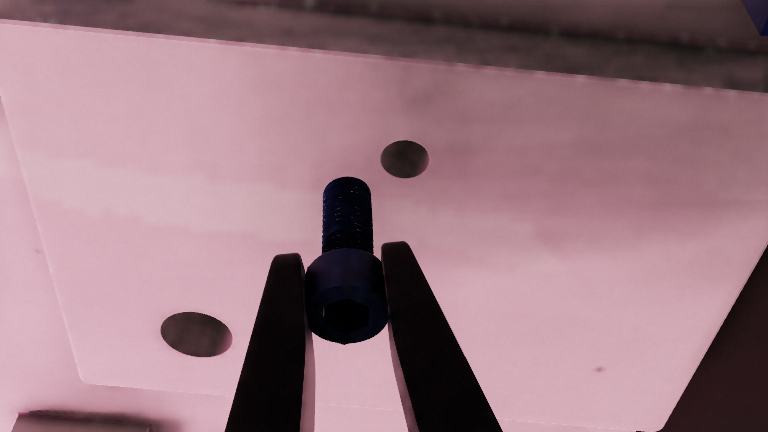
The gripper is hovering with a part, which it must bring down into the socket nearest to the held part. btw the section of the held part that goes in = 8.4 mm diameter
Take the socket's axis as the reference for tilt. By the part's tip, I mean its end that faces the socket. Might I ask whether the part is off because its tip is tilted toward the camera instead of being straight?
No
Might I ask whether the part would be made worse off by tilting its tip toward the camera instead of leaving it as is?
No
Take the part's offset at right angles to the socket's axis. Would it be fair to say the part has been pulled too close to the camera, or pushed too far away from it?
pulled
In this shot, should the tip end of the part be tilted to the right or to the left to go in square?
It should be tilted to the right.
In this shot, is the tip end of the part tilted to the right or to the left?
It's tilted to the left.
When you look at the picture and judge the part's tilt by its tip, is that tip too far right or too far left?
The tip is too far left.
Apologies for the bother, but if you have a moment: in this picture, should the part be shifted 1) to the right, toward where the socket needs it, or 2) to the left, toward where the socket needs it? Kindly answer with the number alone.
1
